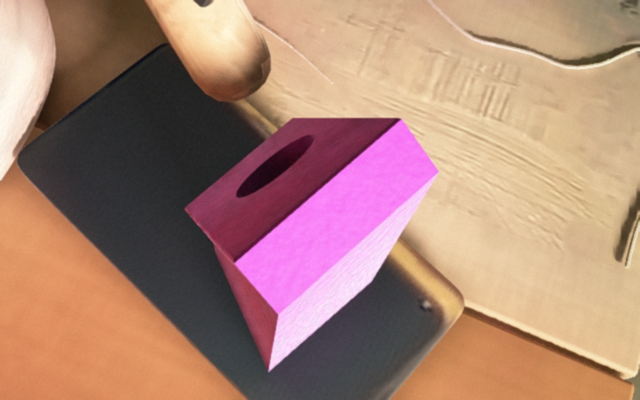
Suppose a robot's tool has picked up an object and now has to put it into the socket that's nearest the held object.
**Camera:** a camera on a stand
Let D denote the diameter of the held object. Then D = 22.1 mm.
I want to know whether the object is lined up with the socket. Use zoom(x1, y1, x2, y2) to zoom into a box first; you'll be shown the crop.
zoom(100, 0, 410, 310)
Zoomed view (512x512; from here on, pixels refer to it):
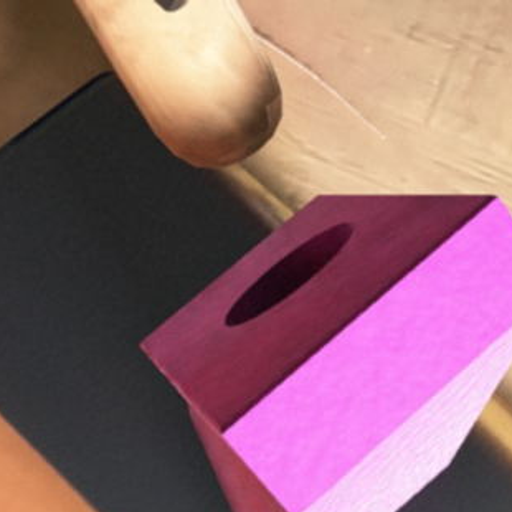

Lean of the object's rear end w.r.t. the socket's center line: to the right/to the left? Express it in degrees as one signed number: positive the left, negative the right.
-6

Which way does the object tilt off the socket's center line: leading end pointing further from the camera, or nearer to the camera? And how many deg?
3° further

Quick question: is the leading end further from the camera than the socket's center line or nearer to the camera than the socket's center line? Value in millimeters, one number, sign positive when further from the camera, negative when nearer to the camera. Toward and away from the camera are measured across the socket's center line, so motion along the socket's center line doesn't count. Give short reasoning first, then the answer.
Leading end at [247, 154], socket at [288, 273]
Gap along the axis ≈ 20.0 mm
Pushed straight in, it lands at [319, 246]
Its miss has a component of 1.8 px further from the camera
Scale that way ≈ 1.2 px/mm
Offset = 1.8 / 1.2 = 1.5 mm
Answer: 1.5

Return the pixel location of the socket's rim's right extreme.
[353, 222]

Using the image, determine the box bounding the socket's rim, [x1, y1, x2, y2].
[224, 222, 354, 326]

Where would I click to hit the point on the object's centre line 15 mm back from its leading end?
[199, 74]

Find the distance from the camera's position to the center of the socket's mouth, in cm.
19.0 cm

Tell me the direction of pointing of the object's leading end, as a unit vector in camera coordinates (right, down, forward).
[0.49, 0.81, 0.33]

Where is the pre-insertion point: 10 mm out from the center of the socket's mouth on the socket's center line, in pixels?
[252, 227]

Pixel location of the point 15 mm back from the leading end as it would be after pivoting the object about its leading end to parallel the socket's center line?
[190, 80]
